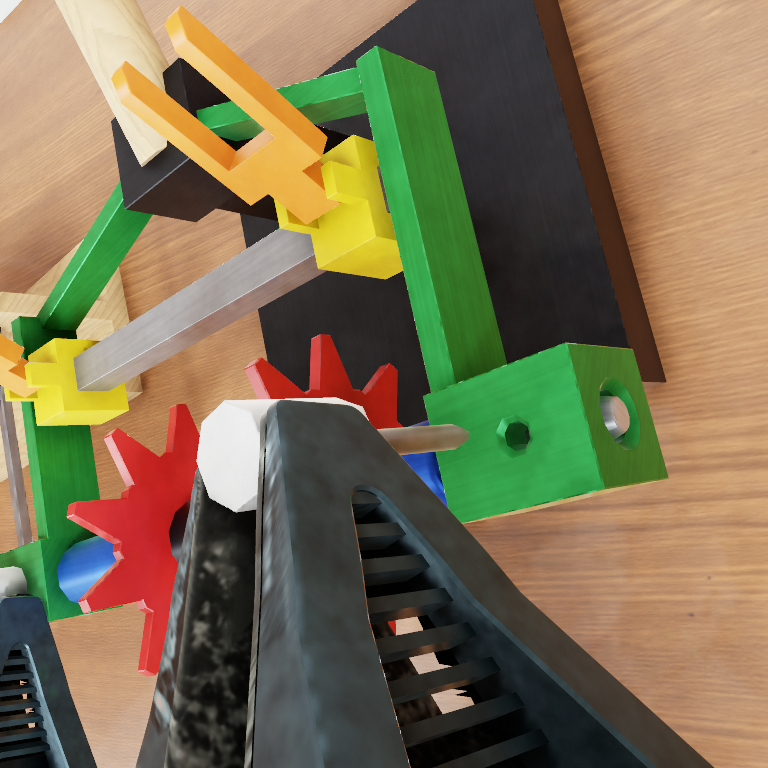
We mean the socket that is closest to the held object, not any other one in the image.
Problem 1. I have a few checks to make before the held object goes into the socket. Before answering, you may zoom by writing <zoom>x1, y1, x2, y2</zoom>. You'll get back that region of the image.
<zoom>350, 330, 580, 560</zoom>
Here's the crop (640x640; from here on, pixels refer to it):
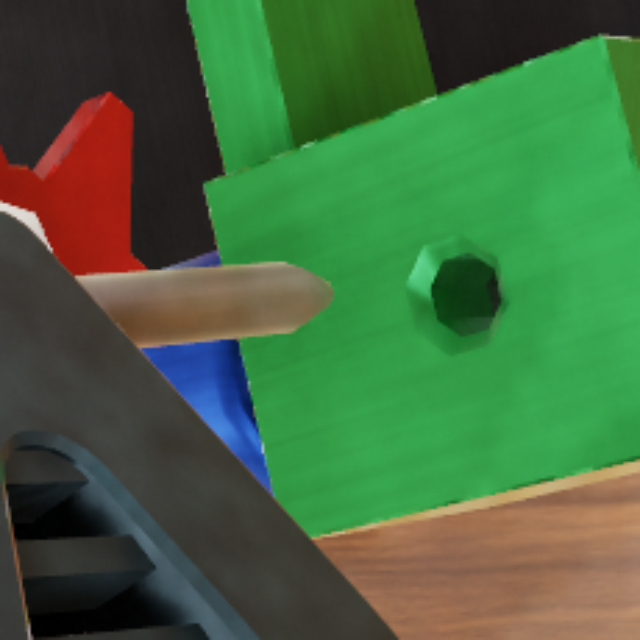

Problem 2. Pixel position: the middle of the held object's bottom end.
(324, 293)

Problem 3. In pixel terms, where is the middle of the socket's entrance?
(456, 295)

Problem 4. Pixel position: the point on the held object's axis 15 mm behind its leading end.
(177, 306)

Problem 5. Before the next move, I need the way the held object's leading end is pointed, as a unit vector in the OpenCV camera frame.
[0.67, -0.01, 0.75]

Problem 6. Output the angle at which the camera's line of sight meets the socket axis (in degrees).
33.2

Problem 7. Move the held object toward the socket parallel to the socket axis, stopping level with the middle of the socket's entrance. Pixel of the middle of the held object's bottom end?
(456, 286)

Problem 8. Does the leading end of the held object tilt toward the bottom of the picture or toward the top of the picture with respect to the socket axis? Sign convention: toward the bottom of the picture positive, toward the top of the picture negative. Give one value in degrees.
-1.1

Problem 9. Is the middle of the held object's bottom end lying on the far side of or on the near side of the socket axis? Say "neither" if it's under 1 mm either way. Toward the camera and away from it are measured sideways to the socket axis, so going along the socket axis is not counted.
neither
